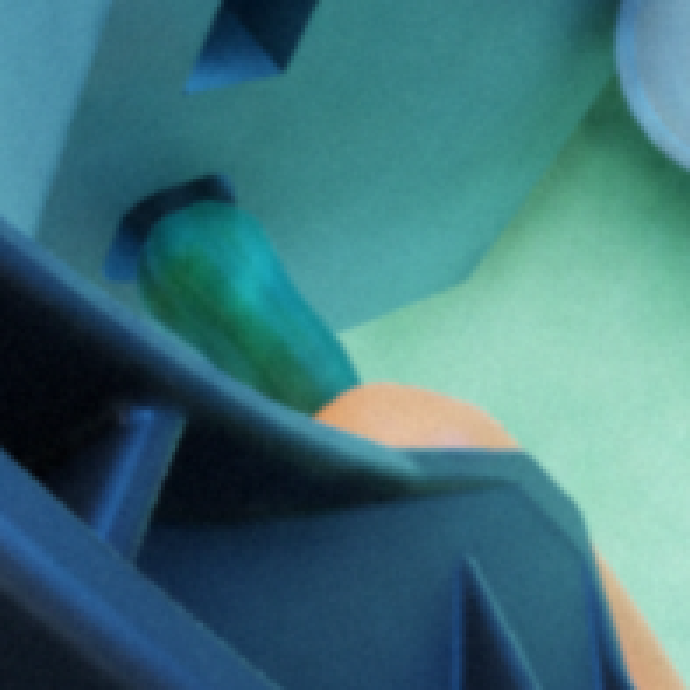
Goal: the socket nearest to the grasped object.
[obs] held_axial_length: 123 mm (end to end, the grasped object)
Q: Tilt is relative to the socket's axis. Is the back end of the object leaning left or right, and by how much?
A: Right, 3°
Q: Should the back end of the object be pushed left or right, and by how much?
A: Left, 3°
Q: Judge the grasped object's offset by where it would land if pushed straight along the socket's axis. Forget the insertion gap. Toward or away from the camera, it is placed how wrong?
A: Too much toward the camera
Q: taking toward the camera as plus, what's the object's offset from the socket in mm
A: +7 mm
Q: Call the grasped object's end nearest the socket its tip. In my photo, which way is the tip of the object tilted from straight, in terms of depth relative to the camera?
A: Toward the camera
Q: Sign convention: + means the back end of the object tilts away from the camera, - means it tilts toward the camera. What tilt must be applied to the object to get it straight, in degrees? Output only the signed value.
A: -6
